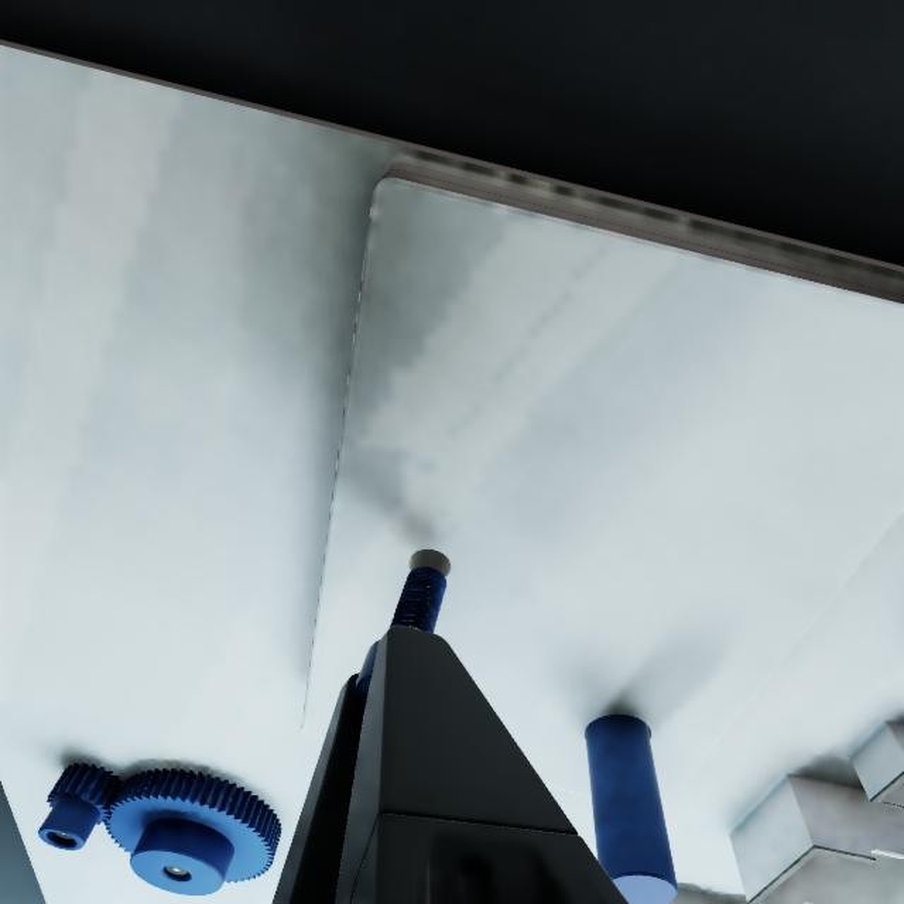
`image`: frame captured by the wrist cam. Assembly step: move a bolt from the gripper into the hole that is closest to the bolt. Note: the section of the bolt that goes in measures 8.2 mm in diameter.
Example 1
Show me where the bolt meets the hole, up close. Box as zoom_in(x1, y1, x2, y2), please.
zoom_in(350, 510, 500, 660)
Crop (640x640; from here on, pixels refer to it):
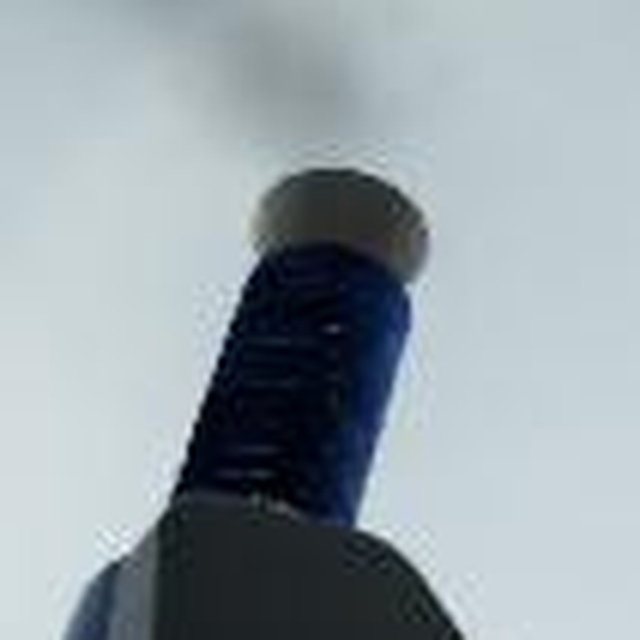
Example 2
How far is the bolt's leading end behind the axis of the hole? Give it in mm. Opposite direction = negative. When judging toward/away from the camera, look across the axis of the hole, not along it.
-2
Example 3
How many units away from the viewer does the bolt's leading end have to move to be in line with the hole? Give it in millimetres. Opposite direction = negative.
2
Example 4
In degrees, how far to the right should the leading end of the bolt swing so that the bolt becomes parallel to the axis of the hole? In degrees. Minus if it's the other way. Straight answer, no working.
-6
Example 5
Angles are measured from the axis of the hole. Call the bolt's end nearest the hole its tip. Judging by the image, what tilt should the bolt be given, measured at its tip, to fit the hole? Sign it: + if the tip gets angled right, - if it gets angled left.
-6°
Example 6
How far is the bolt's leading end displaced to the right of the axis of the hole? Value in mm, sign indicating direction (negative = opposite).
0
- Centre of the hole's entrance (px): [339, 237]
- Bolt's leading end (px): [329, 301]
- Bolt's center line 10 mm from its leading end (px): [279, 457]
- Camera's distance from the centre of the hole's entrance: 13.5 cm
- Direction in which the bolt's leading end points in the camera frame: [0.19, -0.52, 0.83]
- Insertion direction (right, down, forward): [0.09, -0.54, 0.84]
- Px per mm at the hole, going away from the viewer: 14.5
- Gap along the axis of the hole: 7 mm
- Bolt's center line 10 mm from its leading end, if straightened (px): [301, 461]
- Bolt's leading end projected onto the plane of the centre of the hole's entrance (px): [346, 203]
